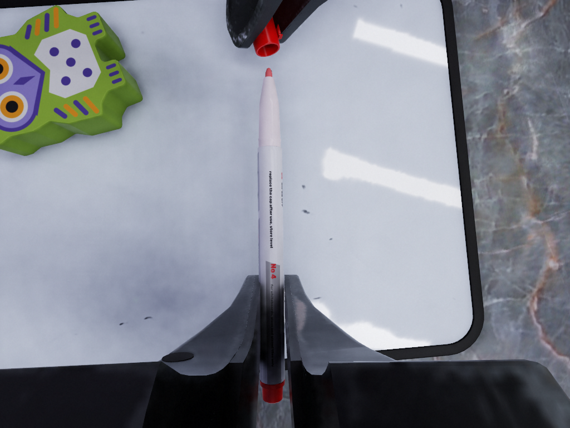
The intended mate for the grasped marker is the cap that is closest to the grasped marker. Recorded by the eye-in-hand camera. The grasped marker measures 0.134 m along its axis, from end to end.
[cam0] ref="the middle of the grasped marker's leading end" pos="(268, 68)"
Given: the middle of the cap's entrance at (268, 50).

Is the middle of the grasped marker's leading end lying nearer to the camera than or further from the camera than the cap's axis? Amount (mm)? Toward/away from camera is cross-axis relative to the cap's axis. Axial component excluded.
2.9 mm nearer
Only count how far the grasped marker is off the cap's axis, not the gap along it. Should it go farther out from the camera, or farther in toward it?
Farther out from the camera, 2.9 mm.
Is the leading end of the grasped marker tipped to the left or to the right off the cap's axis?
Right
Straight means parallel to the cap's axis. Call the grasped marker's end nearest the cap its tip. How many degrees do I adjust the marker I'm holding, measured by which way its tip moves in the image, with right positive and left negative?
-14°
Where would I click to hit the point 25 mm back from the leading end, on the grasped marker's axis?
(269, 129)
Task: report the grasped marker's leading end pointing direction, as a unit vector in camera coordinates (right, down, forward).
[-0.01, -1.00, 0.01]
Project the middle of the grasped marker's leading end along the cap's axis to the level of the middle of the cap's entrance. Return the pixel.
(263, 47)
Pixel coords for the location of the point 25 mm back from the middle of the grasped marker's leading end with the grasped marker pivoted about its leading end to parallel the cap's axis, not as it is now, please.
(284, 127)
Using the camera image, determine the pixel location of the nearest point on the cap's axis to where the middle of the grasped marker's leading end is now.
(273, 69)
